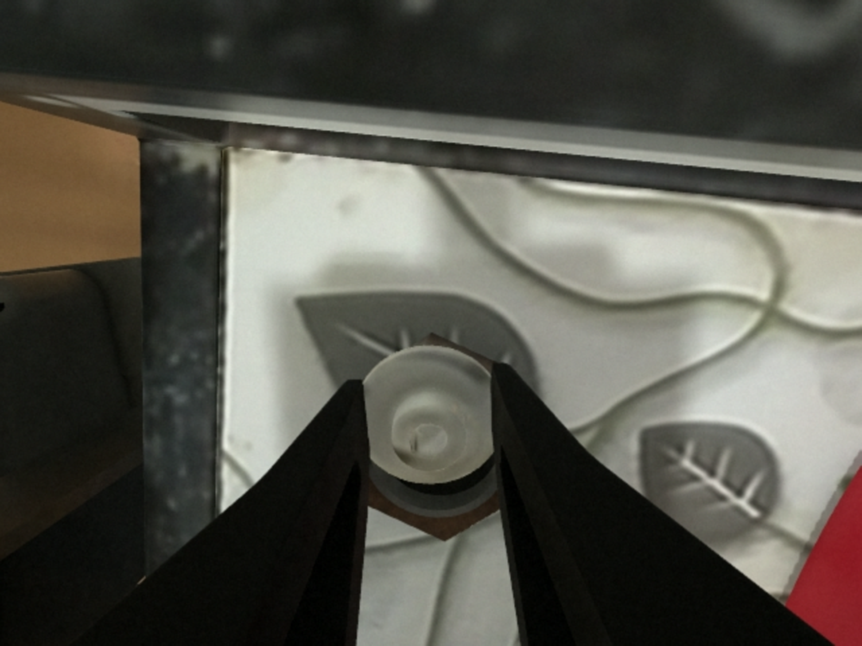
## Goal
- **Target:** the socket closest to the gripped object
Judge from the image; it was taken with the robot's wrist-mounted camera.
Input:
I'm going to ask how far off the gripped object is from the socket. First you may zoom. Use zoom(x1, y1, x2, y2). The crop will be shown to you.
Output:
zoom(200, 200, 640, 640)
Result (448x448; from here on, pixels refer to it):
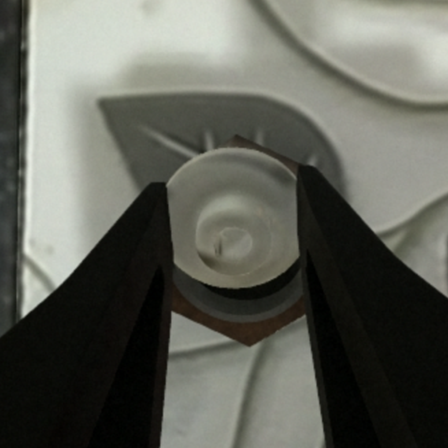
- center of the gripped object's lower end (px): [233, 214]
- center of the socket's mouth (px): [239, 254]
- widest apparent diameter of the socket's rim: 135 px
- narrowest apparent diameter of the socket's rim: 124 px
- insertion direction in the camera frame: [0.10, -0.19, 0.98]
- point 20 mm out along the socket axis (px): [229, 300]
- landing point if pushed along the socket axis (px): [239, 195]
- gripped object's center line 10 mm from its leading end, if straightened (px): [228, 234]
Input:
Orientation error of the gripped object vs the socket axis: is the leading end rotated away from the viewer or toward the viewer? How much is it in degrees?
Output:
toward, 6°
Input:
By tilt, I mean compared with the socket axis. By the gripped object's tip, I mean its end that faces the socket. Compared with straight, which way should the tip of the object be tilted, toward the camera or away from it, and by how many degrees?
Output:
Away from the camera, 6°
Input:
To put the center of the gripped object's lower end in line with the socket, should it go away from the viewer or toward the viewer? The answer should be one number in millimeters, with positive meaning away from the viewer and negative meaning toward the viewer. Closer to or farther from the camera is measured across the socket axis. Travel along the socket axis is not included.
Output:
13.9
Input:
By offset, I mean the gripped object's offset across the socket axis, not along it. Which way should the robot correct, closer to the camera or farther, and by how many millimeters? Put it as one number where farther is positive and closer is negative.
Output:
+13.9 mm
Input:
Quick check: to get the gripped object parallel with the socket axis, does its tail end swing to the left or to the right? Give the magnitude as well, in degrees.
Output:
left, 7°
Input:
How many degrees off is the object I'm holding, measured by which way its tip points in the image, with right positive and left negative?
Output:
-7°
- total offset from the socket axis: 14.3 mm
